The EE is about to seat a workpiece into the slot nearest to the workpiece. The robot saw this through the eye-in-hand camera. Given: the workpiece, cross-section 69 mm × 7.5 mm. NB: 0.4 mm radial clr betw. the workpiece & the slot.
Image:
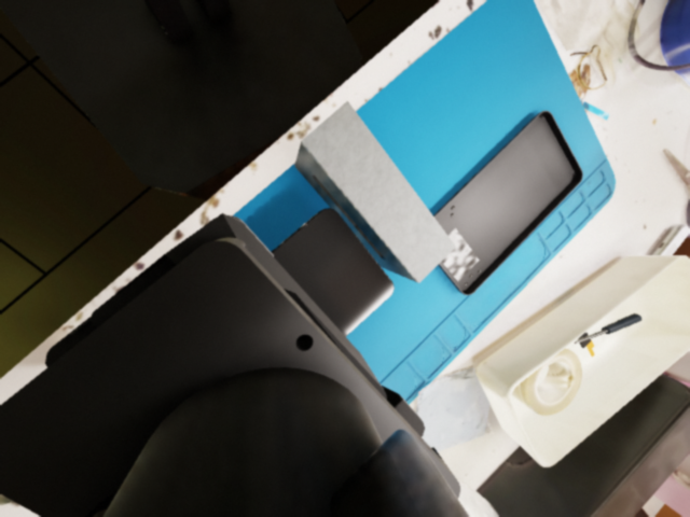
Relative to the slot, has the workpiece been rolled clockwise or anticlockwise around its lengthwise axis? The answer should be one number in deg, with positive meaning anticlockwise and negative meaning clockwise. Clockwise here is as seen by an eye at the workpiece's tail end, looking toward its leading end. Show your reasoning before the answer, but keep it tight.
Across its leading end, its midline runs from (332, 207) to (393, 284)
Matched to the slot, that would run from (332, 207) to (394, 284)
So it's rolled about 0°
Answer: 0

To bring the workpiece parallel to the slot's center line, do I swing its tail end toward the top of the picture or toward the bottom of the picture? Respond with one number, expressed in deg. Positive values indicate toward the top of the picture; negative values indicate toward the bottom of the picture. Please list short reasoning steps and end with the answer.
Leading end at (364, 247)
30 mm back along its center line: (327, 280)
If it were straight, that would be at (329, 281)
The difference has a component of 2.0 px toward the top of the picture
At about 1.65 px/mm, that's 2.0 / 1.65 = 1.2 mm
Its tail end leans asin(1.2 / 30) = 2° that way, so its leading end points toward the bottom of the picture
Answer: -2
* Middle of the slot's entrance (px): (350, 219)
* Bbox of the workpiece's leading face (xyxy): [331, 206, 396, 286]
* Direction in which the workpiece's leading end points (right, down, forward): [0.75, -0.65, 0.09]
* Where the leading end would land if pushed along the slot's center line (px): (371, 241)
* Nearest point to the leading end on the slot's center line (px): (343, 226)
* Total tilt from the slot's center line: 2°
